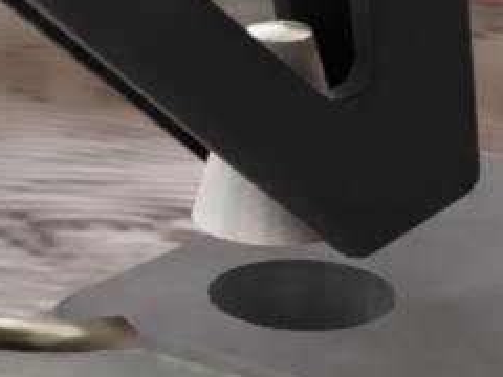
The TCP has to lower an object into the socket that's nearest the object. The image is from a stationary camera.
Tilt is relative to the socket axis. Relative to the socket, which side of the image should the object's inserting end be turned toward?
Left

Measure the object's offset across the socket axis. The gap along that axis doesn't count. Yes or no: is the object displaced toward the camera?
Yes

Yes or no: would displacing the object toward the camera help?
No

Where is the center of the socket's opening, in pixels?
(302, 294)

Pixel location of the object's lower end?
(278, 217)

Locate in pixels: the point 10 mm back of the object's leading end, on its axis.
(278, 116)

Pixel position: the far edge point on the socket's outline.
(303, 259)

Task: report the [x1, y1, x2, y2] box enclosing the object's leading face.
[191, 185, 364, 250]

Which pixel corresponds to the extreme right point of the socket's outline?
(397, 298)

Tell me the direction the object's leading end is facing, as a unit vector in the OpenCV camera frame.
[-0.02, 0.93, 0.38]

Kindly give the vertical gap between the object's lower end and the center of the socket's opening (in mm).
8

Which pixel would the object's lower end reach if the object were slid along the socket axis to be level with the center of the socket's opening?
(275, 300)
